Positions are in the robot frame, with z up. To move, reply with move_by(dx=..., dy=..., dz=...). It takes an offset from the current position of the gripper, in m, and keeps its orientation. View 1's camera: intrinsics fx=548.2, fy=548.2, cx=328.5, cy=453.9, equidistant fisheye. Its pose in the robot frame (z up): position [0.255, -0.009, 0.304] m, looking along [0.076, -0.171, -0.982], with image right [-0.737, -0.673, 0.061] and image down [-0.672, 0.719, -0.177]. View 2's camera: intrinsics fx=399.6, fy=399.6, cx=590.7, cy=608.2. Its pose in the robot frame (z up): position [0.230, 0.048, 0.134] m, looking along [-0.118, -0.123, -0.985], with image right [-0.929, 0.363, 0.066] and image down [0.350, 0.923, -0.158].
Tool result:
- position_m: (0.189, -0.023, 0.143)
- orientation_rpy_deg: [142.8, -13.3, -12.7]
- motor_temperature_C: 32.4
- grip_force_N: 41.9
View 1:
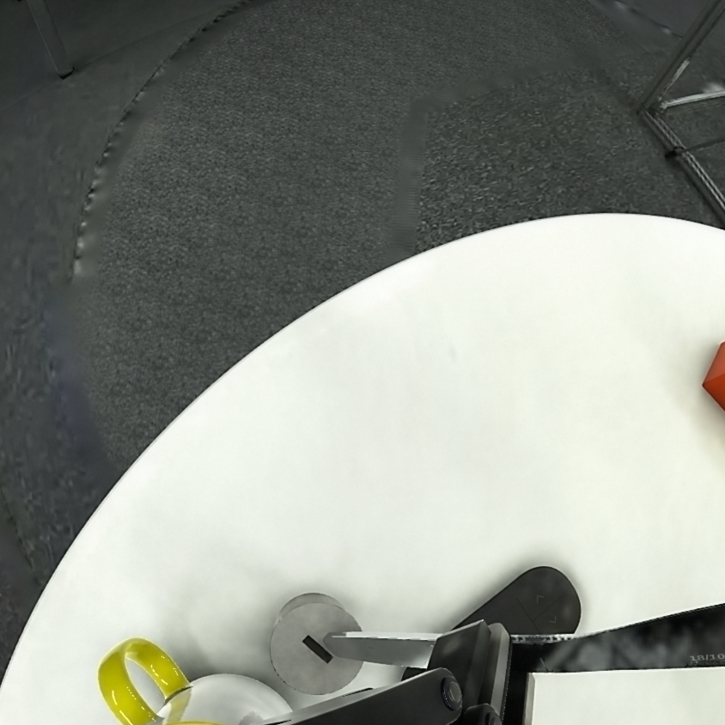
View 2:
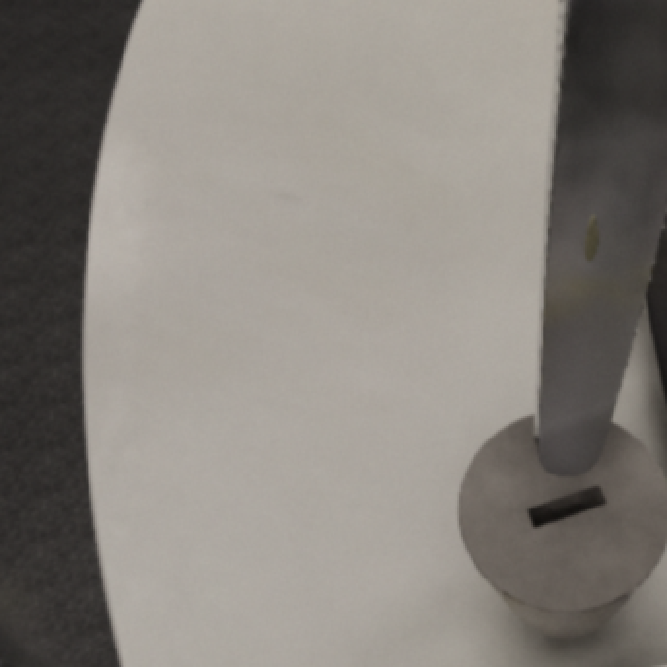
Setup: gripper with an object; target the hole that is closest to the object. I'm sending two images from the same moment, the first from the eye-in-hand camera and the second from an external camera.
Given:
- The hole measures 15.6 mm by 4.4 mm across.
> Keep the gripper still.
move_by(dx=0.000, dy=0.000, dz=0.000)
